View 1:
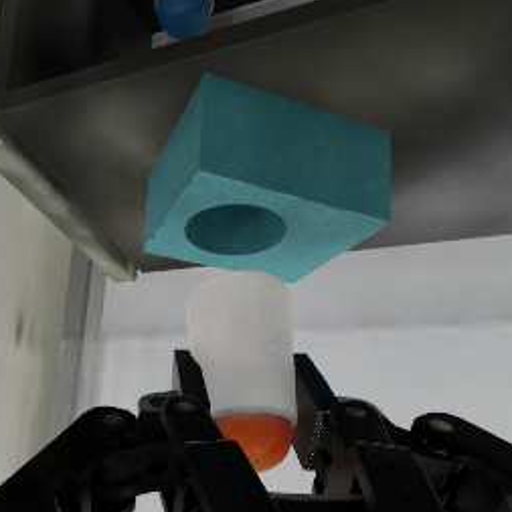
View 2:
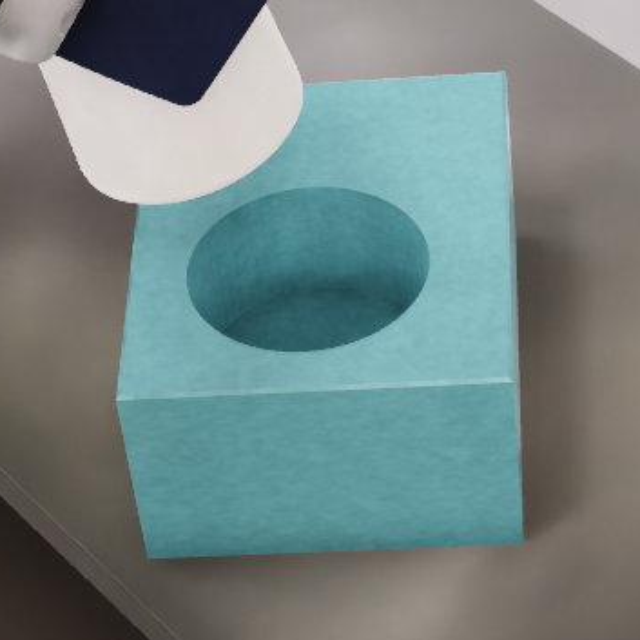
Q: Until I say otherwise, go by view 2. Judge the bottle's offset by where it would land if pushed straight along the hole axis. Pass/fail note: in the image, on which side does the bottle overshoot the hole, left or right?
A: Left
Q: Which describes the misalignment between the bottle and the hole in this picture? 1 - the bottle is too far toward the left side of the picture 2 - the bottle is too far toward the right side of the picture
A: 1
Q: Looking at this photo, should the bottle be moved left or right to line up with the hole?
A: It should be moved right.
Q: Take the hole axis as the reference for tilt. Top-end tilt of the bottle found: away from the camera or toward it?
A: The top end is tilted 2° away from the camera.
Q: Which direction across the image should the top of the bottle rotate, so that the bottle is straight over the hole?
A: Right
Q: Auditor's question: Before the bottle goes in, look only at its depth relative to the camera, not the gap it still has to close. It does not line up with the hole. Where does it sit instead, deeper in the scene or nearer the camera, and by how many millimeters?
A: Nearer the camera, 2.4 mm
